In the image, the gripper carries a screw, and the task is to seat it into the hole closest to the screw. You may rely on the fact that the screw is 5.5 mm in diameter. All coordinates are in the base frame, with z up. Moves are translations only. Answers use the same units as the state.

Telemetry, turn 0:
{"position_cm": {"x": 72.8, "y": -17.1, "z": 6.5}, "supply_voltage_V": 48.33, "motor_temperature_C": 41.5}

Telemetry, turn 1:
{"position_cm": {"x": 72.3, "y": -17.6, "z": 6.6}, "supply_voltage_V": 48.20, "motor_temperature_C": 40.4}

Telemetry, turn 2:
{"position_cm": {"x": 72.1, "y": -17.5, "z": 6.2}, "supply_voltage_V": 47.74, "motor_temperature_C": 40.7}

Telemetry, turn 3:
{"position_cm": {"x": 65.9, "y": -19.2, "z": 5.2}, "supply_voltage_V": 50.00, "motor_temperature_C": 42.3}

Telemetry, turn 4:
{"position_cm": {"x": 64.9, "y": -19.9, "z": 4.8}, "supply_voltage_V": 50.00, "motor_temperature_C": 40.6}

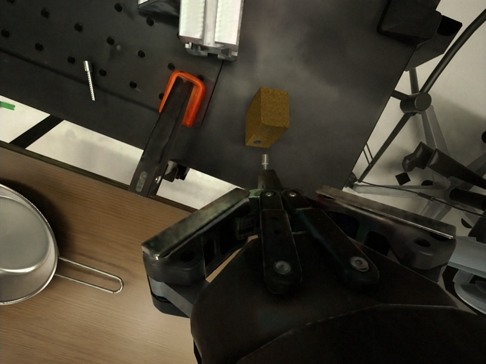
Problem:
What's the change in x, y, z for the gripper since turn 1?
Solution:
{"x": -7.4, "y": -2.3, "z": -1.8}

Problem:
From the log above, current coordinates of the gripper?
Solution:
{"x": 64.9, "y": -19.9, "z": 4.8}
